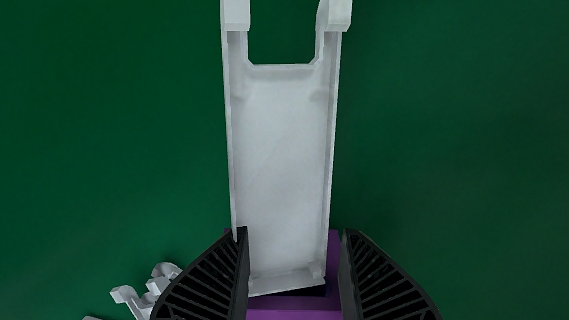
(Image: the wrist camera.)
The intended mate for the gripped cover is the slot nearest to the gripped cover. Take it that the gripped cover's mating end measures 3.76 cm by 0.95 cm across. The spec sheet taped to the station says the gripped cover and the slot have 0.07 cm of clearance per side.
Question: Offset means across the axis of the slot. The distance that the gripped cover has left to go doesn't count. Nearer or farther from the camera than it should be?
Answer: nearer

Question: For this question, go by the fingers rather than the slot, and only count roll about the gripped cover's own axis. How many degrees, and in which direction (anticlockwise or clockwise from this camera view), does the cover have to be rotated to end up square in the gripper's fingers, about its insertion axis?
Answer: 17°, clockwise

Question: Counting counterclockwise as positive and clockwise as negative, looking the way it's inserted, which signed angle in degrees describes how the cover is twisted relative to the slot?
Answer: 15°

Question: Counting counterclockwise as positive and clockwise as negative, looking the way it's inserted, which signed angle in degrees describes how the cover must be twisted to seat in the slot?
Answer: -15°

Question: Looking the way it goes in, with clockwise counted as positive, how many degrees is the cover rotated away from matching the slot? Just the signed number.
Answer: -15
